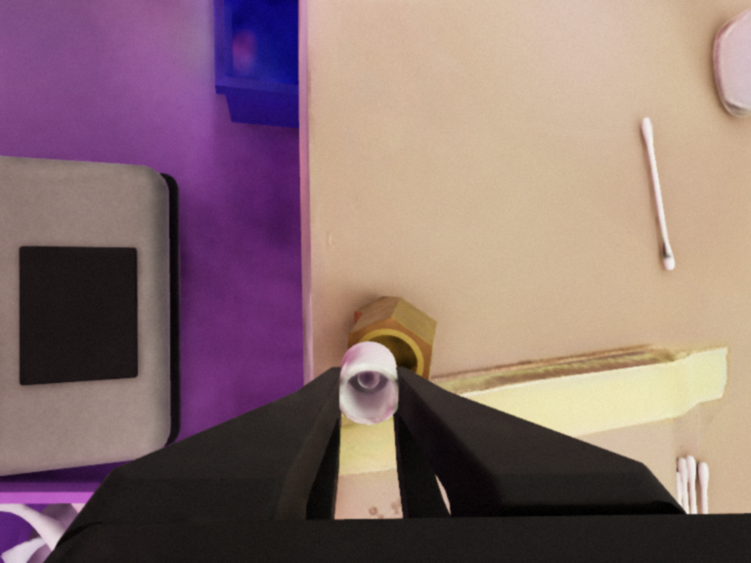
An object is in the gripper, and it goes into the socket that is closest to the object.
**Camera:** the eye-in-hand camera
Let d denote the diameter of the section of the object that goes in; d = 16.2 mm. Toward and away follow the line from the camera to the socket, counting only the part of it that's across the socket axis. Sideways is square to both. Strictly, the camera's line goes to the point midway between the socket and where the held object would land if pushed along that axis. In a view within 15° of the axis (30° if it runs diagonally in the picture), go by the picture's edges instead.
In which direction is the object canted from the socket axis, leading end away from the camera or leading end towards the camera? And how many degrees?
Away, 7°

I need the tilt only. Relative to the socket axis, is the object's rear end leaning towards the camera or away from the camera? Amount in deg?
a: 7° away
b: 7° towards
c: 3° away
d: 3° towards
b

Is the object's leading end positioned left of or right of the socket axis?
Left

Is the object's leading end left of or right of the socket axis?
Left

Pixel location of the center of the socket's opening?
(387, 362)

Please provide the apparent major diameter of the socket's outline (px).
59 px

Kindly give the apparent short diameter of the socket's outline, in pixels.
53 px

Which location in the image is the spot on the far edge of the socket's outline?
(376, 386)

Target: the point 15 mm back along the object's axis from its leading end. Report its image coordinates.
(368, 390)

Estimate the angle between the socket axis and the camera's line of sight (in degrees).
27°

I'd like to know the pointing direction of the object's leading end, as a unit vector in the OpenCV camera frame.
[-0.02, -0.21, 0.98]

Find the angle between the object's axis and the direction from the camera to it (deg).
24°

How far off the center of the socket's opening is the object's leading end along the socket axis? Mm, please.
4 mm

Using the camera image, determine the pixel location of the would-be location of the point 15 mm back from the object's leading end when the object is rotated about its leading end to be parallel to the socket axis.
(355, 392)

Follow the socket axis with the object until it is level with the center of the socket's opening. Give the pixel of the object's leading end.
(371, 360)
